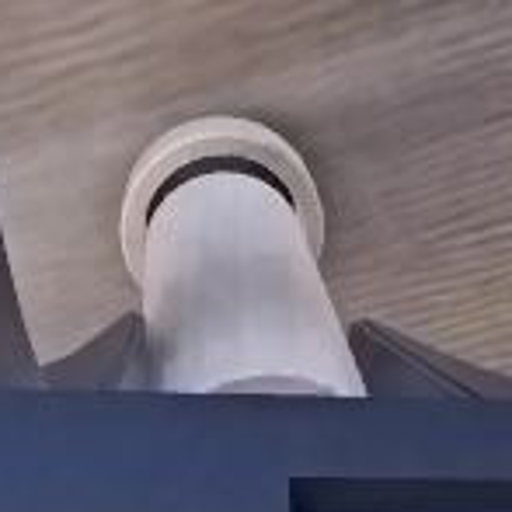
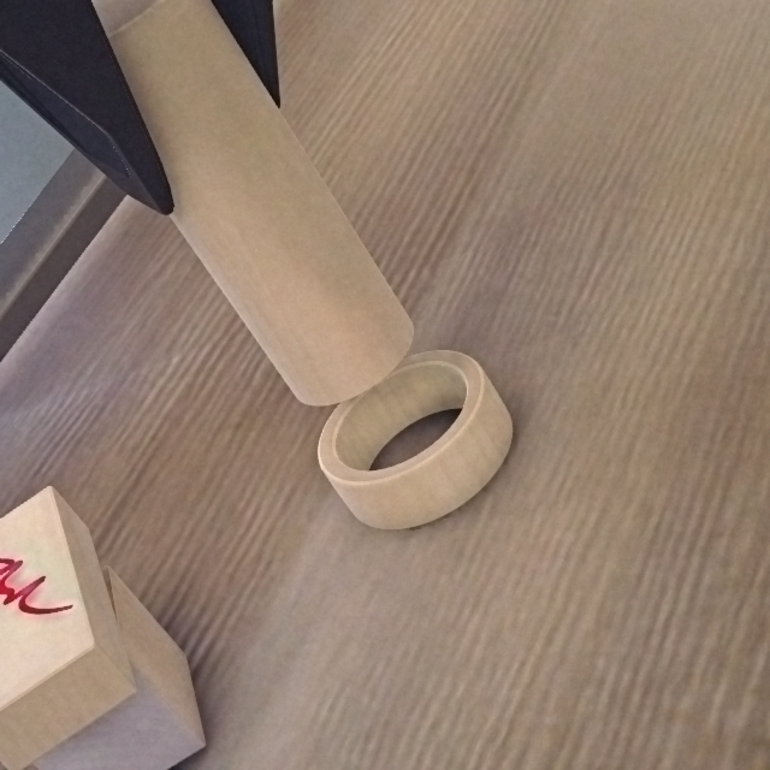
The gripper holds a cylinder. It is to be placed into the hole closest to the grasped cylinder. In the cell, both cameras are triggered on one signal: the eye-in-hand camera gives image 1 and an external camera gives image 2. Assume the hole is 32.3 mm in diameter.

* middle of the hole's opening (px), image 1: (223, 233)
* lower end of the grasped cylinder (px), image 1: (225, 249)
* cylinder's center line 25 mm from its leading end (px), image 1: (232, 294)
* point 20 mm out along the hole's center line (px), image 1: (227, 266)
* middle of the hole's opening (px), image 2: (398, 414)
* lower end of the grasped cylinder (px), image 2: (353, 357)
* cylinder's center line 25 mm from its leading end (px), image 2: (295, 270)
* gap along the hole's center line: 17.2 mm
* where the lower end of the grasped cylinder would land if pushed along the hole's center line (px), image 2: (390, 413)
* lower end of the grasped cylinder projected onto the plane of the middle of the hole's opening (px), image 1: (221, 221)
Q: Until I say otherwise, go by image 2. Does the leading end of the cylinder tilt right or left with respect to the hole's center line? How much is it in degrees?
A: 0°
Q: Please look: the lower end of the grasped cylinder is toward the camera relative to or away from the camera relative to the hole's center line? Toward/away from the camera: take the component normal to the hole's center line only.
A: away
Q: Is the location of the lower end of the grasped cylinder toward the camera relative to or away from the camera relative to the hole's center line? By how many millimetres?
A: away, 2.1 mm
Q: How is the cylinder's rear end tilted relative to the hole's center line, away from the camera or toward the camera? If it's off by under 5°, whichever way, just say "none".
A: none
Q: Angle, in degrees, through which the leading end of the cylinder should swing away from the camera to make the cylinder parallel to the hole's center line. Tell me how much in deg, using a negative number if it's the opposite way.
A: 1
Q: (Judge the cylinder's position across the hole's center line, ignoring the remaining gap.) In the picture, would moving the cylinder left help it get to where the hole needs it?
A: No
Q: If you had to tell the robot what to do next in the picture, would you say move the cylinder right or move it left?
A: I'd say move it right.
